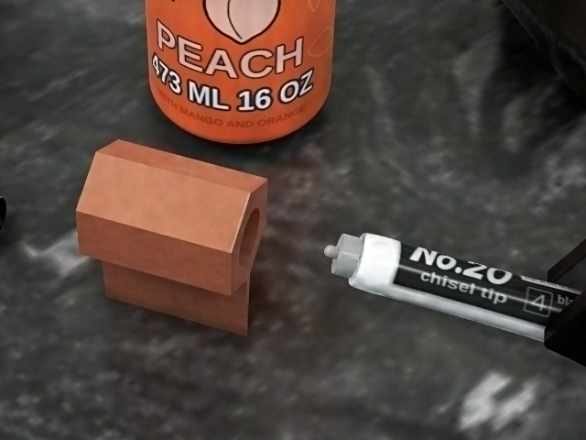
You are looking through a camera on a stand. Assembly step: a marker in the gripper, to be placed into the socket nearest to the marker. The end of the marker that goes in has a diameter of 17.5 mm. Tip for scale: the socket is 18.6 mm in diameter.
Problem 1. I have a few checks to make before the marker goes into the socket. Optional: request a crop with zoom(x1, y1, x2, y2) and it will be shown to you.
zoom(180, 0, 530, 350)
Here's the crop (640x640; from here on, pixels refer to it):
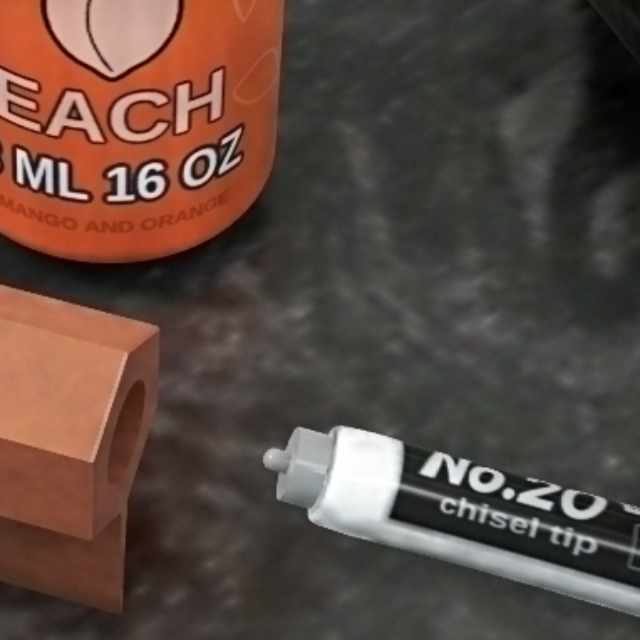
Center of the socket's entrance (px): (126, 433)
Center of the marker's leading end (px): (263, 456)
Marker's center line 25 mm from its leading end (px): (406, 496)
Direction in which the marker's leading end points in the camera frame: [-0.95, -0.27, -0.14]
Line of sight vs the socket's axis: 77°
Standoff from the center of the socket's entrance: 23.0 mm
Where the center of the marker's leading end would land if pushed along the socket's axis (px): (131, 421)
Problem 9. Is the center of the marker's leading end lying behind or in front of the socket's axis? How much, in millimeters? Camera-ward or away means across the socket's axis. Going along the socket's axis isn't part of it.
1.6 mm behind
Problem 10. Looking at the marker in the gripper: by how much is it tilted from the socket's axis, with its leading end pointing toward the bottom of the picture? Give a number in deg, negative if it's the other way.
0
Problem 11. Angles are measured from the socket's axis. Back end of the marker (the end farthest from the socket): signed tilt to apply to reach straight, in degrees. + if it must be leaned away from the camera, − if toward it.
-19°
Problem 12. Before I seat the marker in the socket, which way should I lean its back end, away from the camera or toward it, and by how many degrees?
Toward the camera, by 19 degrees.
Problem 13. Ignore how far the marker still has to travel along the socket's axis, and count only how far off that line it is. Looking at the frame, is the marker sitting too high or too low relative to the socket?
Too high
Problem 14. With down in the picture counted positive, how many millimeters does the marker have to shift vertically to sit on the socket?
2.2 mm
